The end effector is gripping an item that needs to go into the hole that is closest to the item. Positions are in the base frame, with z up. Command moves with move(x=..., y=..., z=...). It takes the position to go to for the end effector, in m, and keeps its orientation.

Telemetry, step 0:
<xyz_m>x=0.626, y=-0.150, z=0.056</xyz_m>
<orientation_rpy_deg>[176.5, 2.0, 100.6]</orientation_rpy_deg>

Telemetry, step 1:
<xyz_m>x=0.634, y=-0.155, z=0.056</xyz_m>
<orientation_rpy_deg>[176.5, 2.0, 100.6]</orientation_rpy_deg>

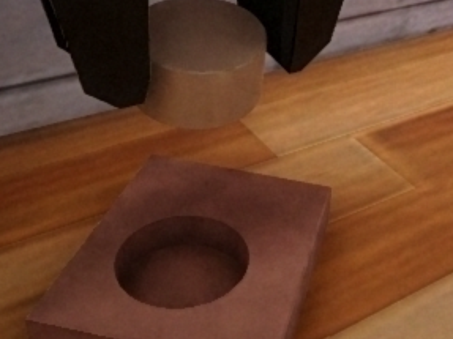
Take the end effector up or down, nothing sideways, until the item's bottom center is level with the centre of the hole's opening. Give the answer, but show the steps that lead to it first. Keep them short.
Now at x=0.634, y=-0.155, z=0.056
Move by x=0.000, y=0.000, z=-0.032
x: 0.634 + 0.000 = 0.634
y: -0.155 + 0.000 = -0.155
z: 0.056 - 0.032 = 0.024
Answer: move(x=0.634, y=-0.155, z=0.024)

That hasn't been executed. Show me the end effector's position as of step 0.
x=0.626, y=-0.150, z=0.056
